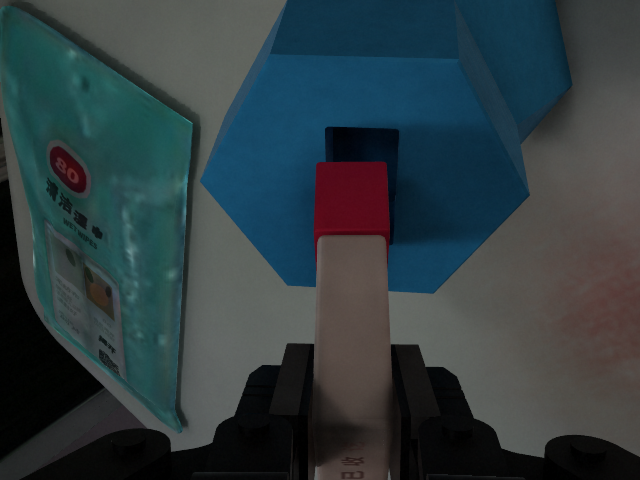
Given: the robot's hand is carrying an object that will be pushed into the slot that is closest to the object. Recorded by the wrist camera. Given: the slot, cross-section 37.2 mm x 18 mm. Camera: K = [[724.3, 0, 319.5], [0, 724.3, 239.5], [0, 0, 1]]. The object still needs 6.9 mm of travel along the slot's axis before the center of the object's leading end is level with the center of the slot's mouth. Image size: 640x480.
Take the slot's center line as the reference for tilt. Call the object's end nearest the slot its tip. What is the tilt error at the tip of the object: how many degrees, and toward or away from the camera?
10.5° toward the camera
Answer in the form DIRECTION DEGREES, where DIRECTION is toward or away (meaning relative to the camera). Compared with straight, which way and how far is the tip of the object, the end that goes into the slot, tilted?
toward 10.5
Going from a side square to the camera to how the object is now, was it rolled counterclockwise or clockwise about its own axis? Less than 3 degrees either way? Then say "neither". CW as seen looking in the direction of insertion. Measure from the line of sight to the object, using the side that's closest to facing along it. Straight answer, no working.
neither
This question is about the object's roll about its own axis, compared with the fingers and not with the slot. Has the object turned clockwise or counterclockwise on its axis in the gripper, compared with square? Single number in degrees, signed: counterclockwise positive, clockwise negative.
0.5
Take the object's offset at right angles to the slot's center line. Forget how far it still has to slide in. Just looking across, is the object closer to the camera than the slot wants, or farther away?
farther away
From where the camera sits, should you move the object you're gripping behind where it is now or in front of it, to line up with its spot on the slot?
In front
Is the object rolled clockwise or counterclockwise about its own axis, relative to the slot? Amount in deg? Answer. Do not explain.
0.2 degrees clockwise
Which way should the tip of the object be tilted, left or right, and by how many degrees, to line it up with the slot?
Right, 5.1 degrees
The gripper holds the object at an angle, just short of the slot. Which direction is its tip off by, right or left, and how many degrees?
Left, 5.1 degrees
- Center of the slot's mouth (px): [361, 189]
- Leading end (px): [351, 210]
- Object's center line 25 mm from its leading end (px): [351, 293]
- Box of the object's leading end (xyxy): [315, 160, 386, 253]
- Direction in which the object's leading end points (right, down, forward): [0.02, -0.79, 0.62]
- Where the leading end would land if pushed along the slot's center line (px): [353, 194]
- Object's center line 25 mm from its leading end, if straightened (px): [343, 279]
